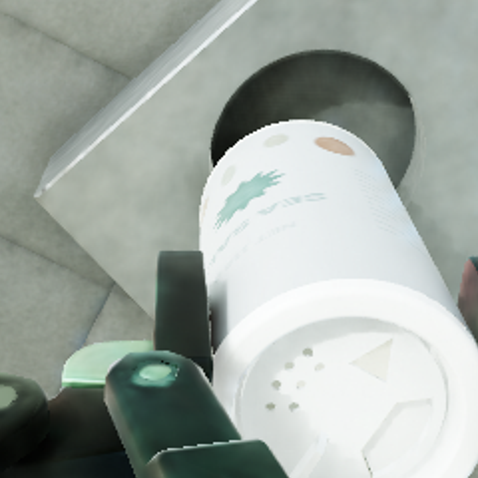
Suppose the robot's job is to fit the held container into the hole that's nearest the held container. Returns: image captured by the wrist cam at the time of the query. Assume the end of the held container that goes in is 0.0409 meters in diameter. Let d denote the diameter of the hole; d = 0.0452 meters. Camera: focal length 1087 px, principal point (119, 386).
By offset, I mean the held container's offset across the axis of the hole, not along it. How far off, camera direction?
10 mm too far from the camera.
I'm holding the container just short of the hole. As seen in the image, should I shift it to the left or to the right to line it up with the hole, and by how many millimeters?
To the right, 7 mm
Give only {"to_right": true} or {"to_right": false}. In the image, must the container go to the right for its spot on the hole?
{"to_right": true}
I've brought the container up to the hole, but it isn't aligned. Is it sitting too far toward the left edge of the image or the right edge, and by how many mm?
The left edge, 7 mm
